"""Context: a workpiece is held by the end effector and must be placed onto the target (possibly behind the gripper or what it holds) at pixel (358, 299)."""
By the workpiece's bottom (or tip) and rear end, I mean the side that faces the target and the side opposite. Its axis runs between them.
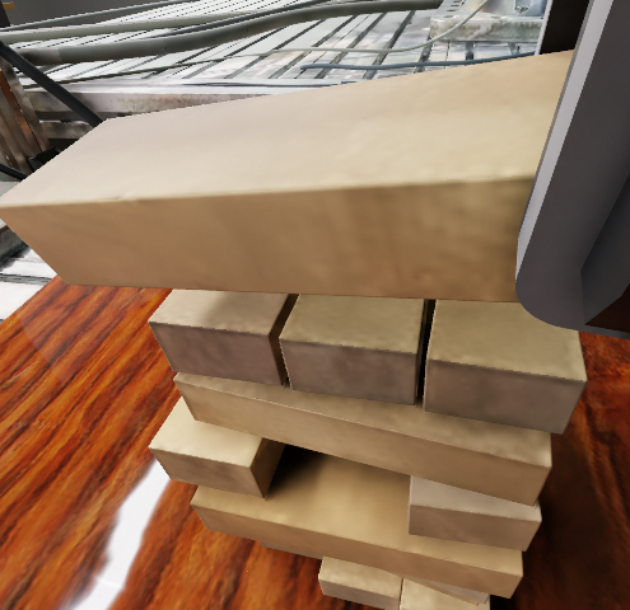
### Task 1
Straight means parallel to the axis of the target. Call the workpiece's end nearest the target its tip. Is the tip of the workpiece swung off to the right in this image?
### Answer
Yes.

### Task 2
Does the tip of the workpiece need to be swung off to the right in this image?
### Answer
No.

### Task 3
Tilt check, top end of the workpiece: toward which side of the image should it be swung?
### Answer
Right

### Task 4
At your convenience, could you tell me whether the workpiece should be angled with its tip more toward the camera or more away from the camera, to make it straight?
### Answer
Toward

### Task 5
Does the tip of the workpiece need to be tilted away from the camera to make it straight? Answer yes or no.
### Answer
no

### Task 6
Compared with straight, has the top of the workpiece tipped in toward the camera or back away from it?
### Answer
It has tipped 4.1 degrees in toward the camera.

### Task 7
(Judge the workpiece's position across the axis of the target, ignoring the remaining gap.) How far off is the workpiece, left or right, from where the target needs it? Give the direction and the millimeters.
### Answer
6.9 mm left

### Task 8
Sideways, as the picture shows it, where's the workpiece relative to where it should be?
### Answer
Too far left

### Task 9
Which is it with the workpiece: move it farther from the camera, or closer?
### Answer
Move it farther from the camera, 9.2 mm.

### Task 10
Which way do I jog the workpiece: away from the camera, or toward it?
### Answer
away
